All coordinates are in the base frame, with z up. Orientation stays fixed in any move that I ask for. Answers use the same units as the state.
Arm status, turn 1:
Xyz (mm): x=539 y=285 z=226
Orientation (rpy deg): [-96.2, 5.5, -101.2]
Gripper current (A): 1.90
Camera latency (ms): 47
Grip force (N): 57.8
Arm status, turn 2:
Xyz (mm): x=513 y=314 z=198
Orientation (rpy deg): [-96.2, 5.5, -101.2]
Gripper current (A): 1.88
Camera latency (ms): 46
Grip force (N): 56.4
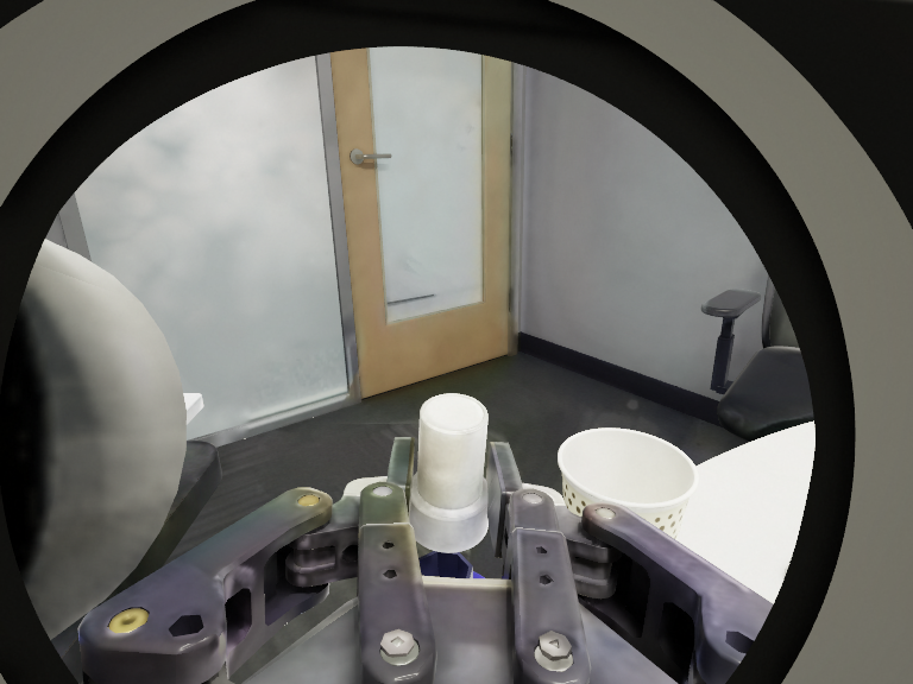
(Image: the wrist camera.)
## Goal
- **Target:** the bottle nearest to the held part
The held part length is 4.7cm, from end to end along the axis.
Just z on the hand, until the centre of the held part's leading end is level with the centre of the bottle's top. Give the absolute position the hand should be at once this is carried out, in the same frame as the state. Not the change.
x=513 y=314 z=174
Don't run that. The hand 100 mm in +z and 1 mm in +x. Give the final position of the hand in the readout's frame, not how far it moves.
x=514 y=314 z=298
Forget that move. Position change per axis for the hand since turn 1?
x=-26 y=29 z=-28
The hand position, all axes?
x=513 y=314 z=198
